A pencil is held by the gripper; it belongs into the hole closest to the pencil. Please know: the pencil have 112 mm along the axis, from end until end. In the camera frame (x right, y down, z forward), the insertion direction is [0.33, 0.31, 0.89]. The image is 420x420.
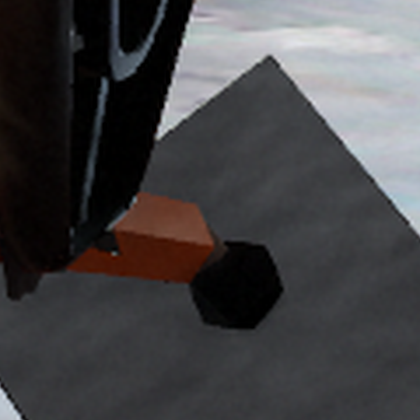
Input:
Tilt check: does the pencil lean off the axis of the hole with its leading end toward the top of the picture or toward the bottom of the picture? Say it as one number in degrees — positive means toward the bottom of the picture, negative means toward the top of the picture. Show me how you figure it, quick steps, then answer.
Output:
Leading end at (230, 251)
20 mm back along its center line: (160, 239)
If it were straight, that would be at (181, 194)
The difference has a component of 41.7 px toward the bottom of the picture
At about 11.44 px/mm, that's 41.7 / 11.44 = 3.6 mm
Its back end leans asin(3.6 / 20) = 10° that way, so its leading end points toward the top of the picture
=> -10

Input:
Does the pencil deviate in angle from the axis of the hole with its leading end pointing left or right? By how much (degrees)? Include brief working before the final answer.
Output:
Leading end at (230, 251)
20 mm back along its center line: (160, 239)
If it were straight, that would be at (181, 194)
The difference has a component of 24.5 px left
At about 11.64 px/mm, that's 24.5 / 11.64 = 2.1 mm
Its back end leans asin(2.1 / 20) = 6° that way, so its leading end points right
=> Right, 6°

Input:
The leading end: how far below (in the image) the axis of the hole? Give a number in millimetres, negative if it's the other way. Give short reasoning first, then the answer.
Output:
Leading end at (230, 251), hole at (234, 284)
Gap along the axis ≈ 15.1 mm
Pushed straight in, it lands at (260, 287)
Its miss has a component of 4.5 px toward the bottom of the picture
Scale that way ≈ 9.65 px/mm
Offset = 4.5 / 9.65 = 0.5 mm
=> 0.5
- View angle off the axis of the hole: 17°
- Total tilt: 12°
